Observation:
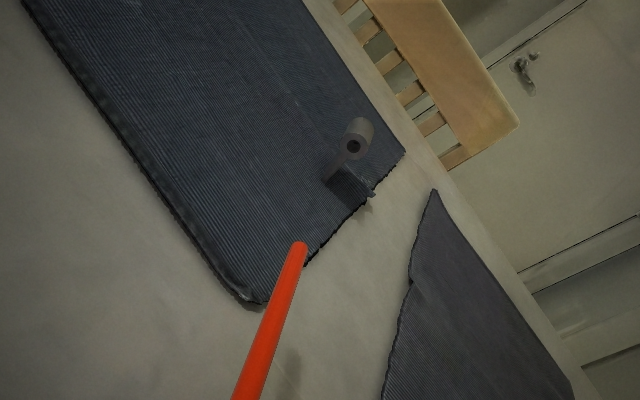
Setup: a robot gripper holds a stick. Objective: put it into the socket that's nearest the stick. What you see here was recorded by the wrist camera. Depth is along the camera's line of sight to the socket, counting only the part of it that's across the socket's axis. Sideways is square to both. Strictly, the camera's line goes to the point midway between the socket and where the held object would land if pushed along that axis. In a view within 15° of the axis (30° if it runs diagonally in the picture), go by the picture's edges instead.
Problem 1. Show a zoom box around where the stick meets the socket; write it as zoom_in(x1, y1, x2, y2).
zoom_in(180, 90, 440, 350)
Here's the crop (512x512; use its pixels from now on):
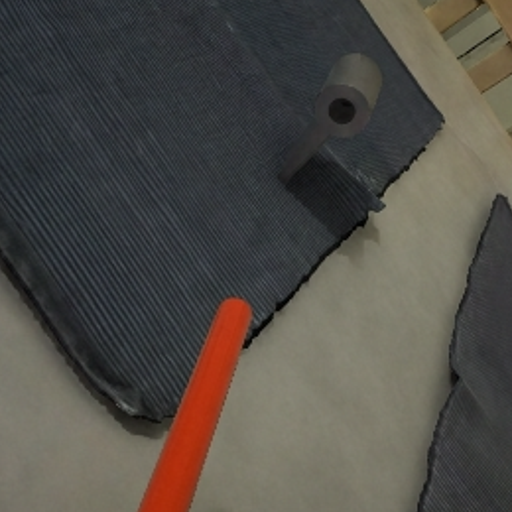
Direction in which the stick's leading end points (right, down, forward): [0.14, -0.40, 0.90]
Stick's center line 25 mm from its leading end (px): (214, 370)
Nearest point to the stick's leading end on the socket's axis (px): (237, 345)
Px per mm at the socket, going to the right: 2.7

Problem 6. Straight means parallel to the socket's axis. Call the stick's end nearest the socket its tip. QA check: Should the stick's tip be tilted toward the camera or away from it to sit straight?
The tip should be tilted 3° toward the camera.

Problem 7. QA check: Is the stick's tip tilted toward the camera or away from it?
The tip is tilted 3° away from the camera.
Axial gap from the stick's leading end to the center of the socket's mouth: 164 mm
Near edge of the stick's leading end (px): (241, 298)

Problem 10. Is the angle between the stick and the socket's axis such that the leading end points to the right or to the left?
Left
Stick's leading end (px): (235, 312)

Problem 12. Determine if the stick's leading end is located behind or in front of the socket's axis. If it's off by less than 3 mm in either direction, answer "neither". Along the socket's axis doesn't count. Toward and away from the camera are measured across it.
In front

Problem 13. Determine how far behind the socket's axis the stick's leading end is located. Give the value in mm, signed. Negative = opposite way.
-8
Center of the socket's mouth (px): (341, 111)
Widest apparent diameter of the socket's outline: 28 px
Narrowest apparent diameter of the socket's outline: 26 px
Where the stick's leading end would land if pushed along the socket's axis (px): (341, 88)

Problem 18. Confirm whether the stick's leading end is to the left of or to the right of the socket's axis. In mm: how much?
4 mm left

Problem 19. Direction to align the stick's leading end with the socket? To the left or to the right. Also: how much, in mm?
4 mm right
